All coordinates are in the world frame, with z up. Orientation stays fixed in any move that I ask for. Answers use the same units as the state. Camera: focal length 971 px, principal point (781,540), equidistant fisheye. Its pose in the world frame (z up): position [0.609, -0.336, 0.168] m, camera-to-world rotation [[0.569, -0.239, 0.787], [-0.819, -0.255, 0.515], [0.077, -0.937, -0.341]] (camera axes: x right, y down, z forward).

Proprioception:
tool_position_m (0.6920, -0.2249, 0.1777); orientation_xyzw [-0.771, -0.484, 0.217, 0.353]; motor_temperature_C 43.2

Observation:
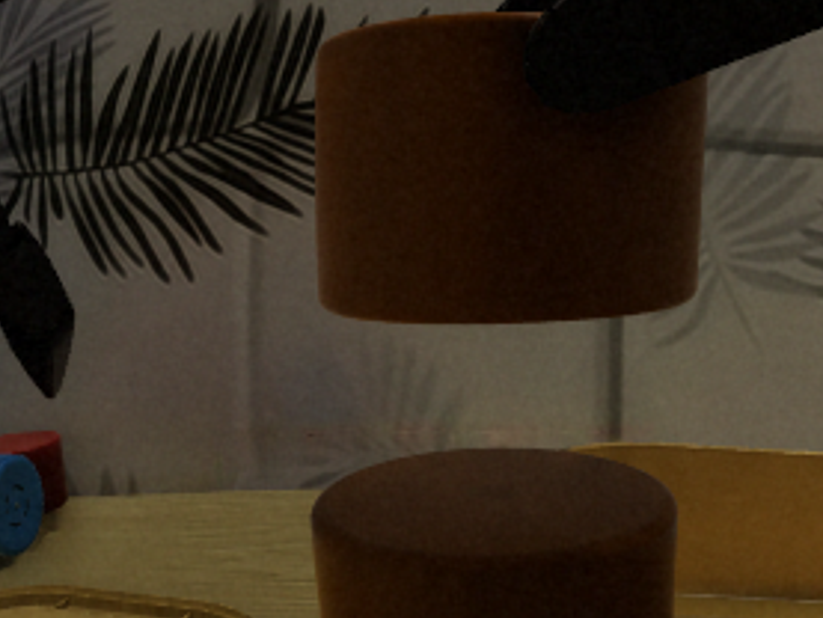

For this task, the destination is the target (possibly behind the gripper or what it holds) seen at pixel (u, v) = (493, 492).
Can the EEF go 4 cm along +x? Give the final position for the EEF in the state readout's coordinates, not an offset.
(0.7320, -0.2249, 0.1777)
